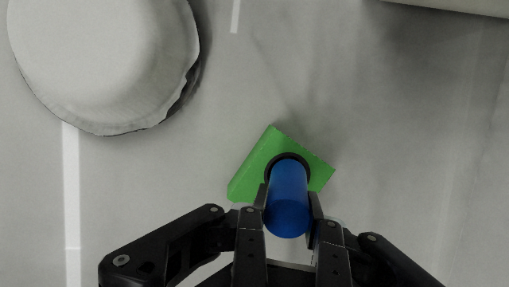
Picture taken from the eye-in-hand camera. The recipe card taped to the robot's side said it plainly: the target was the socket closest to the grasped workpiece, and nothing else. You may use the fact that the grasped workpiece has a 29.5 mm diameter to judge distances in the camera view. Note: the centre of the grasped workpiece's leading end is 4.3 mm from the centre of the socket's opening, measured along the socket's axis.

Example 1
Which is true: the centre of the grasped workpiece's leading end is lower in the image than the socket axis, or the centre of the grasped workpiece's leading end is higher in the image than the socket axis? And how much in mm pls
2.1 mm higher
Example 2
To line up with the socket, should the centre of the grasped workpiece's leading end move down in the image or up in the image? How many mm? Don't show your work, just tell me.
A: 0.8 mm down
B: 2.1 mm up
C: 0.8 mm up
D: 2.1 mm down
D
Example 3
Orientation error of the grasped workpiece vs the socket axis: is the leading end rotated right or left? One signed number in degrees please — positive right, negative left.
14
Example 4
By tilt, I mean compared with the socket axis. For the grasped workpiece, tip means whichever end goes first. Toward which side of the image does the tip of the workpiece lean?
Right
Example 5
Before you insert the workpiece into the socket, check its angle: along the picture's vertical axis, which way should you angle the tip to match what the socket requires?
Down
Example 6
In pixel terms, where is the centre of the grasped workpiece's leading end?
(288,174)
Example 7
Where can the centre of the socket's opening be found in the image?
(287,175)
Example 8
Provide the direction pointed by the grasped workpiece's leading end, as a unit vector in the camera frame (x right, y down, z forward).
[0.15, -0.33, 0.93]
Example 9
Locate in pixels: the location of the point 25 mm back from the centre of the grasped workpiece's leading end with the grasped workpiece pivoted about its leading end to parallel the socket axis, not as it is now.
(296,184)
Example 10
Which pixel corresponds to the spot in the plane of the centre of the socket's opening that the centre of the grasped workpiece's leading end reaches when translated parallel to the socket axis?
(287,173)
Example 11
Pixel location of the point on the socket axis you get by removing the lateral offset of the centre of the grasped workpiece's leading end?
(288,177)
